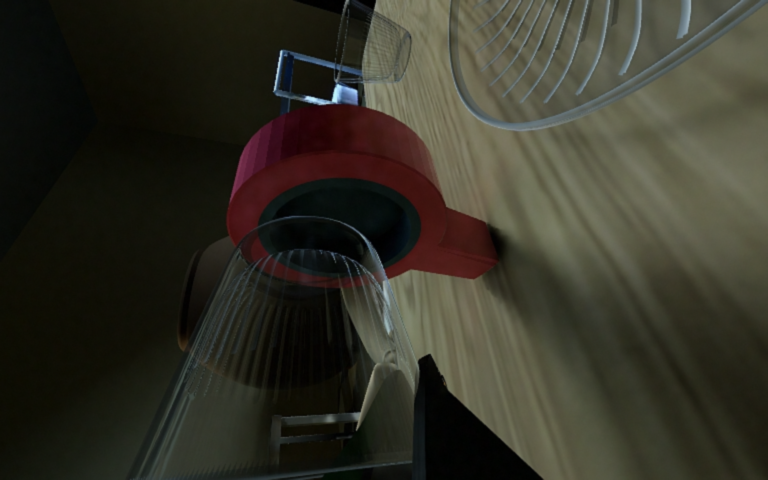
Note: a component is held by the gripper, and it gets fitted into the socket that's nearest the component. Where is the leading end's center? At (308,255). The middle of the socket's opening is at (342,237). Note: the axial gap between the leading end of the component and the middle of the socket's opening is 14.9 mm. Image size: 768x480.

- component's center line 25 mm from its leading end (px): (306,309)
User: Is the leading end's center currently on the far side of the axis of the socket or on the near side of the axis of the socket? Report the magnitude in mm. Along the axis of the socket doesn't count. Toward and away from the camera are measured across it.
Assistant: near side, 7 mm
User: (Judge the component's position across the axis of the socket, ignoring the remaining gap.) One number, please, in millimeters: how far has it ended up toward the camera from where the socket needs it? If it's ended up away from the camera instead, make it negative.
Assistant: +7 mm
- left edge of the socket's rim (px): (269,236)
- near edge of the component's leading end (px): (305,213)
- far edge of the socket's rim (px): (339,273)
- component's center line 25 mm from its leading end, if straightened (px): (306,308)
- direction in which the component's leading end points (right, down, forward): [-0.10, -0.81, 0.57]
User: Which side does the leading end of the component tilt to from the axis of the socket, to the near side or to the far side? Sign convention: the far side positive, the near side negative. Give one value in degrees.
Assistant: -1
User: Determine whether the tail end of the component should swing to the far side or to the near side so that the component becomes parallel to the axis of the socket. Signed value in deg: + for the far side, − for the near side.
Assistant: -1
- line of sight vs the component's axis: 57°
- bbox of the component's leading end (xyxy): [238, 213, 372, 285]
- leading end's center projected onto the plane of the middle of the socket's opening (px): (309,228)
